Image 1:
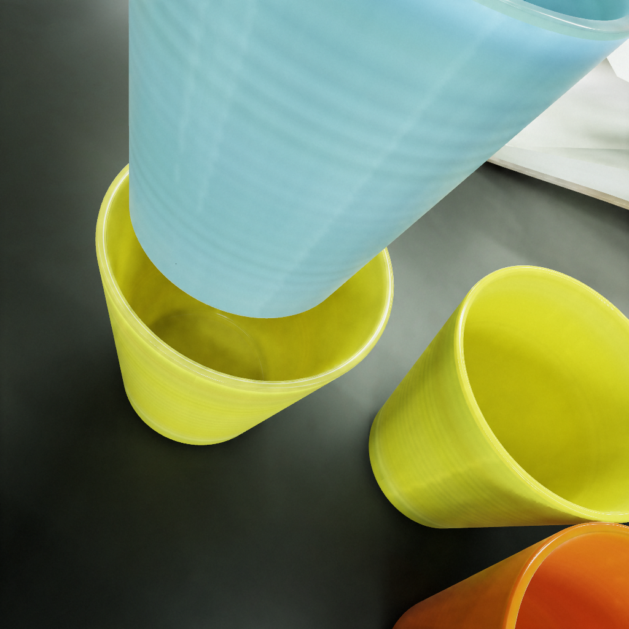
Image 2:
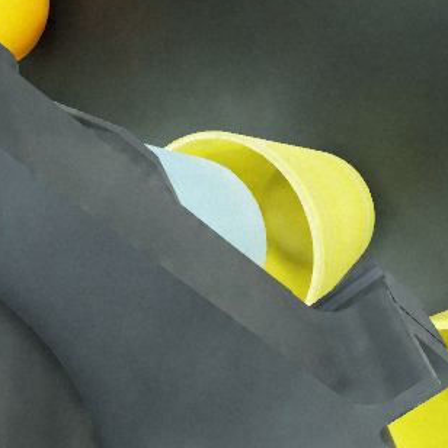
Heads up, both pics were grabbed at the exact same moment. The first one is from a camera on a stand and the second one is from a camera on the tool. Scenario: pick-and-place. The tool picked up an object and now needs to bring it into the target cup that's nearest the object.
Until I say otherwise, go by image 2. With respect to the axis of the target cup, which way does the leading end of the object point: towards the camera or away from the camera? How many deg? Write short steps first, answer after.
Leading end at (194, 237)
10 mm back along its center line: (178, 241)
If it were straight, that would be at (176, 242)
The difference has a component of 2.0 px towards the camera
At about 2.42 px/mm, that's 2.0 / 2.42 = 0.8 mm
Its back end leans asin(0.8 / 10) = 5° that way, so its leading end points away from the camera
So: away, 5°
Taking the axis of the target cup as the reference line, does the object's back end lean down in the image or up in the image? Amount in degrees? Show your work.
Leading end at (194, 237)
10 mm back along its center line: (178, 241)
If it were straight, that would be at (176, 242)
The difference has a component of 0.4 px up in the image
At about 3.06 px/mm, that's 0.4 / 3.06 = 0.1 mm
Its back end leans asin(0.1 / 10) = 1° that way, so its leading end points down in the image
So: up, 1°
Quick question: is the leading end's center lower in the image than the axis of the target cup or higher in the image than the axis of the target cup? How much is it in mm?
higher, 4.5 mm
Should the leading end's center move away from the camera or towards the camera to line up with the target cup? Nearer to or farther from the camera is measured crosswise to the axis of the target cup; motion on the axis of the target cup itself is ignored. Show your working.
Image 2: leading end at (194, 237), target cup at (214, 245)
Image 1: leading end at (243, 225), target cup at (258, 247)
Let g be the gap along the axis, d the offset away from image 2's camera, and s the offset downward in image 2
s ≈ -4.5 mm
In image 2 it looks 5.6 mm out along the axis: 0.57 g + 0.82 d + 0.01 s = 5.6
In image 1 it looks 3.2 mm out along the axis: 0.63 g - 0.64 d - 0.44 s = 3.2
Solving: g = 5.2 mm, d = 3.2 mm
So: towards
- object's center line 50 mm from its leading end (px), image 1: (327, 50)
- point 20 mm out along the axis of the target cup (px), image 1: (281, 197)
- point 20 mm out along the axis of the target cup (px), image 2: (180, 256)
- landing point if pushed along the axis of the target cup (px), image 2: (202, 235)
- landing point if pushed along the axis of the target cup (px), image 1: (238, 238)
